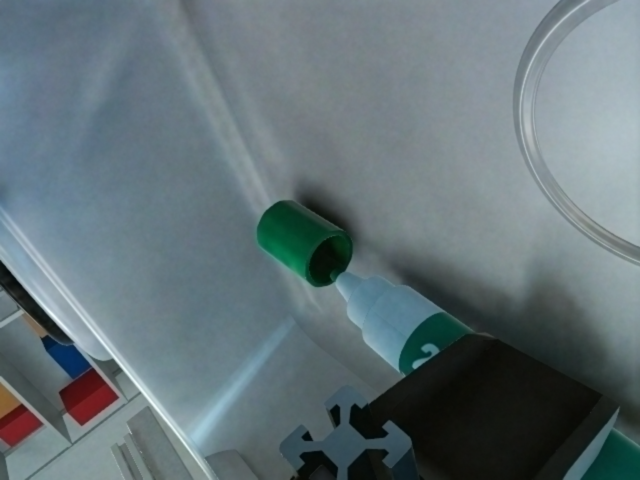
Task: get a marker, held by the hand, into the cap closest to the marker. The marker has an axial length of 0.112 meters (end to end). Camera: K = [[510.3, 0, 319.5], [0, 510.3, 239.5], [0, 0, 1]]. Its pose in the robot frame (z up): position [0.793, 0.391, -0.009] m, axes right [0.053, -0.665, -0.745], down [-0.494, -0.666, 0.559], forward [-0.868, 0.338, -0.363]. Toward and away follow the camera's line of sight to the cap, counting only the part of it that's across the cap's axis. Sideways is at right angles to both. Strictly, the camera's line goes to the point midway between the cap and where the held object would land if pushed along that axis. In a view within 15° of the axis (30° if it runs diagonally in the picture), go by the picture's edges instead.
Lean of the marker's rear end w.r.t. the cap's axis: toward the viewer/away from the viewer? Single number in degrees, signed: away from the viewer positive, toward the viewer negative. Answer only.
-1
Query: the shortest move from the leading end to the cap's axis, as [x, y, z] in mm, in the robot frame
[4.0, 1.8, -0.5]
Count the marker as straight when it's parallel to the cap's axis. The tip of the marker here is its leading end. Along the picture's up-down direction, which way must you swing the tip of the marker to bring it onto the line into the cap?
Downward
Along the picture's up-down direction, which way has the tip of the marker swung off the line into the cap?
Upward
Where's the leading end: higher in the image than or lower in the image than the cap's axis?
Lower
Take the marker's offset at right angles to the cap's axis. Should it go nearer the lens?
Yes
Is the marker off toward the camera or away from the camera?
away from the camera
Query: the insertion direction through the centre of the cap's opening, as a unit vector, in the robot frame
[-0.41, 0.91, 0.00]
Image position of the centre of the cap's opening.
[330, 259]
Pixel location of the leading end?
[334, 273]
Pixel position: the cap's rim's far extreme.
[343, 268]
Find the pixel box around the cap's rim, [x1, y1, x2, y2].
[309, 235, 349, 283]
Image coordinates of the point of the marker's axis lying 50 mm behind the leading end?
[481, 388]
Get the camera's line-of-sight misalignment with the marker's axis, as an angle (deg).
50°
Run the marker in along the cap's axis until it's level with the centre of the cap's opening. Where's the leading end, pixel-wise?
[332, 271]
